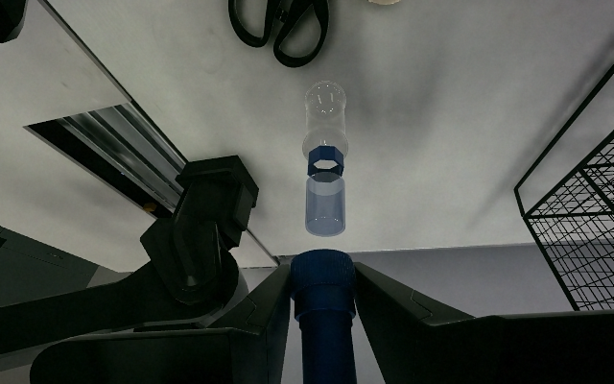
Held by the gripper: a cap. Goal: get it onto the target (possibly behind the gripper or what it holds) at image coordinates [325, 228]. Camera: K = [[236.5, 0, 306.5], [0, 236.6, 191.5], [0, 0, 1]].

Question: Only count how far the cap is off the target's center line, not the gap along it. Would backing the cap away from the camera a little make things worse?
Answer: No
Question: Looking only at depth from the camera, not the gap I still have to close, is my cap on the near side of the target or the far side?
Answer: It's on the near side.
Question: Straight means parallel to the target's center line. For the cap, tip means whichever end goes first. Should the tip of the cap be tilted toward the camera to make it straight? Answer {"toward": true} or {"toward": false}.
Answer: {"toward": true}
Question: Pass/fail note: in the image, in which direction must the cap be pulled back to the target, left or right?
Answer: Right
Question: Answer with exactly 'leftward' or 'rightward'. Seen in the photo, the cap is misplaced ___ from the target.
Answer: leftward
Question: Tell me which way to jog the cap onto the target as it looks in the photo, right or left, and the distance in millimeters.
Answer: Right, 1.8 millimeters
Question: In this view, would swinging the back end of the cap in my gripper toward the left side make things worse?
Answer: No
